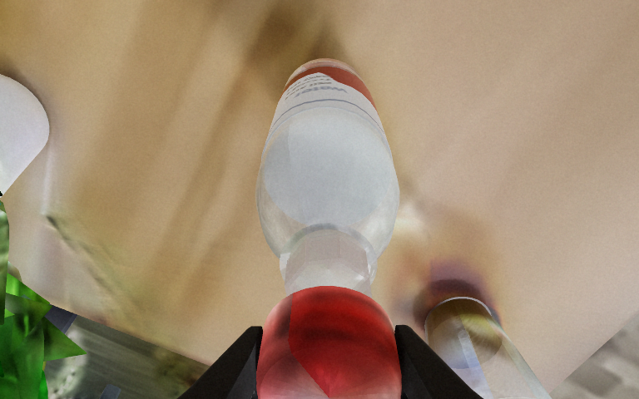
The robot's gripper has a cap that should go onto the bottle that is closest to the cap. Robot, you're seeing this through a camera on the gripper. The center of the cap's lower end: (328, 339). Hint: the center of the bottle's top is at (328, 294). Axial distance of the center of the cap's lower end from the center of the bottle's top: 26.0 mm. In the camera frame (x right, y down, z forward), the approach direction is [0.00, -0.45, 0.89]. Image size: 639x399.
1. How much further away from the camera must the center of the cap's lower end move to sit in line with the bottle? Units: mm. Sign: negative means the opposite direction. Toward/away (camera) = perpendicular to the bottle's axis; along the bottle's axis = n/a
7.1

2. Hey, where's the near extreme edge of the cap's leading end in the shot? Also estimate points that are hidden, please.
(327, 285)

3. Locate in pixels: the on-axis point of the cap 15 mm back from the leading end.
(329, 389)

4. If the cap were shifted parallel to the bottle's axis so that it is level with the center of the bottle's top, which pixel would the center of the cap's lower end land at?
(327, 275)

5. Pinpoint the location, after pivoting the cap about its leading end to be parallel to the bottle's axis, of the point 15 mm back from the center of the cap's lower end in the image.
(329, 389)
